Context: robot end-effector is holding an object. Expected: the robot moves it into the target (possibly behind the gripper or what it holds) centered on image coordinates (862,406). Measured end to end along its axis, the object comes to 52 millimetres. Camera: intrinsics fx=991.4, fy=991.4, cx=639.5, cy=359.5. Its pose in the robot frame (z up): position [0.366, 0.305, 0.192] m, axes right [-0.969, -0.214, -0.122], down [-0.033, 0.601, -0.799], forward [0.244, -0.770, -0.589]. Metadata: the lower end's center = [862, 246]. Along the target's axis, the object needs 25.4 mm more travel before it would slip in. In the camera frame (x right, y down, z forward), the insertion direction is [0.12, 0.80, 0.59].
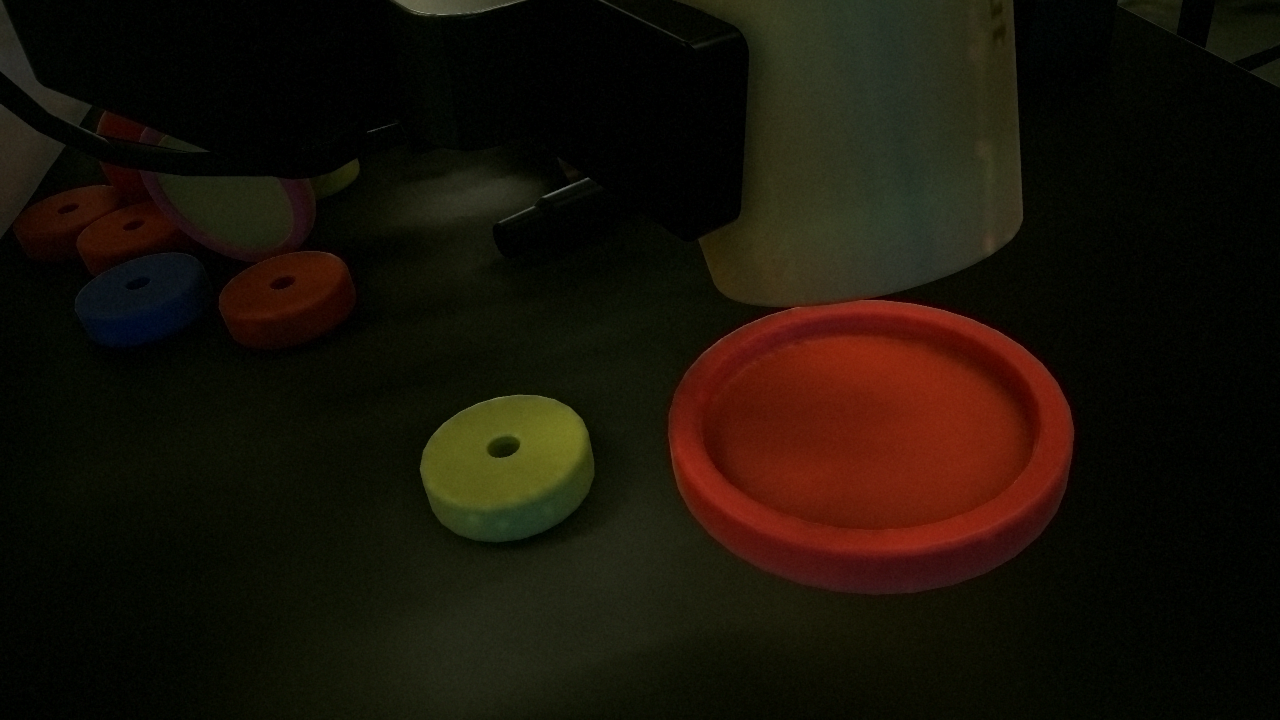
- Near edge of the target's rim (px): [860, 528]
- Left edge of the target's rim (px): [698, 402]
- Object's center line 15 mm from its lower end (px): [837, 127]
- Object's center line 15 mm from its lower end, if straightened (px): [863, 133]
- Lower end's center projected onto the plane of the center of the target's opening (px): [860, 405]
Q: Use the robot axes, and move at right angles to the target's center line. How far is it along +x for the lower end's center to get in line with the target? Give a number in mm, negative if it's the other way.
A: 0
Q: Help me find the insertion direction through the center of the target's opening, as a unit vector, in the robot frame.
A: [0.00, 0.00, -1.00]
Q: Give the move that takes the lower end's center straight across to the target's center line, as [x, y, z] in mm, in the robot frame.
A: [-0.3, 0.1, 0.0]
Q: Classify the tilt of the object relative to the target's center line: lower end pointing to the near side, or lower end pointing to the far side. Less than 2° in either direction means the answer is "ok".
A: Near side
